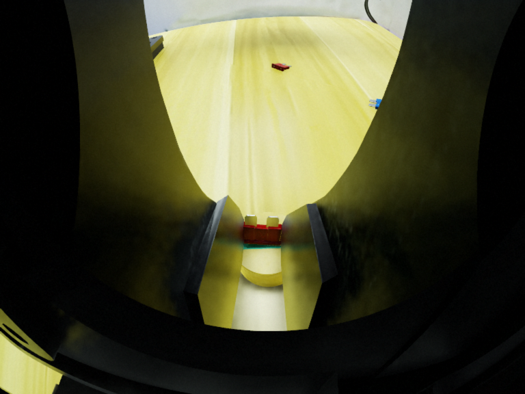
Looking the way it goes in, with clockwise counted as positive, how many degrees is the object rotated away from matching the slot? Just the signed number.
+4
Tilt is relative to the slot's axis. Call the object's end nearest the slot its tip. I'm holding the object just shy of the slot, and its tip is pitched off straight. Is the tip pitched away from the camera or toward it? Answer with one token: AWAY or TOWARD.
TOWARD
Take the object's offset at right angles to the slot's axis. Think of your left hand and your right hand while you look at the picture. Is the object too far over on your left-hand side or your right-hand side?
It's too far over on the left-hand side.
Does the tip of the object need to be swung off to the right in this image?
Yes.
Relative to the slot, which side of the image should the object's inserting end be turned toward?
Right
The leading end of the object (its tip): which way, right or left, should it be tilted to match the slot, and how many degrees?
Right, 6°
